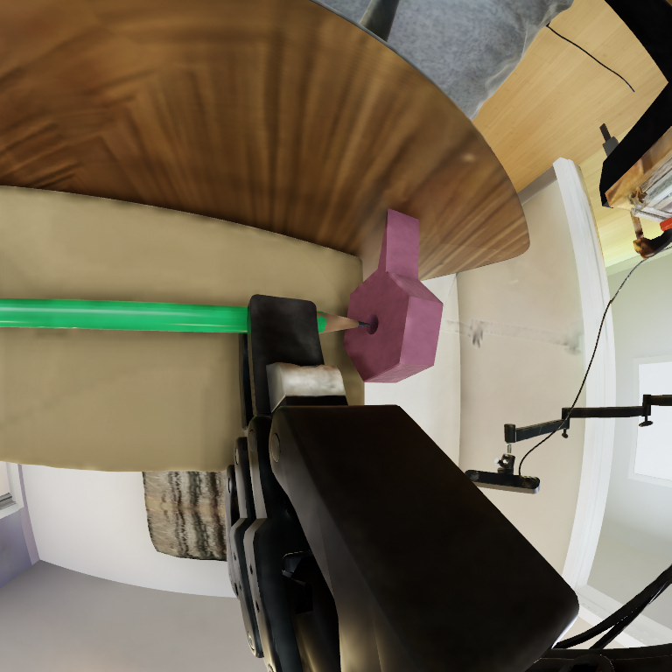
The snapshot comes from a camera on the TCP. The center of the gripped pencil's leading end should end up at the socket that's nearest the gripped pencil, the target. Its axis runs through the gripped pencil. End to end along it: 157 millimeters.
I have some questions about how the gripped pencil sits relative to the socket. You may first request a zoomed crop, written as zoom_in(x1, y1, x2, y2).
zoom_in(310, 260, 410, 360)
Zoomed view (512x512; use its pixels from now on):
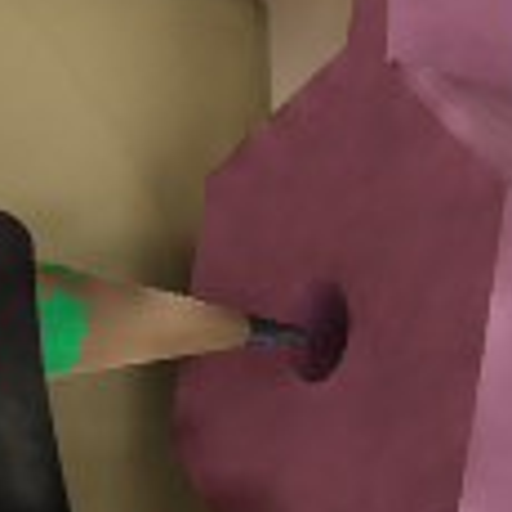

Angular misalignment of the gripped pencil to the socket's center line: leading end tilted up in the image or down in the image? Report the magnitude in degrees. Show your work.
Leading end at (304, 332)
10 mm back along its center line: (194, 327)
If it were straight, that would be at (192, 317)
The difference has a component of 9.2 px down in the image
At about 13.81 px/mm, that's 9.2 / 13.81 = 0.7 mm
Its tail end leans asin(0.7 / 10) = 4° that way, so its leading end points up in the image
Answer: 4° up

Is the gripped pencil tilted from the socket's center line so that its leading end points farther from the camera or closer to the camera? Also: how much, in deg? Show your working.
If it were straight, the gripped pencil would be seen about 56° from end-on
It's seen about 54° from end-on
Its tail end leans 56 - 54 = 2° closer to the camera, so its leading end points farther from the camera
Answer: 2° farther
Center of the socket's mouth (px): (316, 330)
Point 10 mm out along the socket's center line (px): (206, 315)
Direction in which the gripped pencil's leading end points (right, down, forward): [0.86, 0.02, 0.51]
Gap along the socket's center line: 1.4 mm
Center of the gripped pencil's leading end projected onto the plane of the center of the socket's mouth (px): (319, 334)
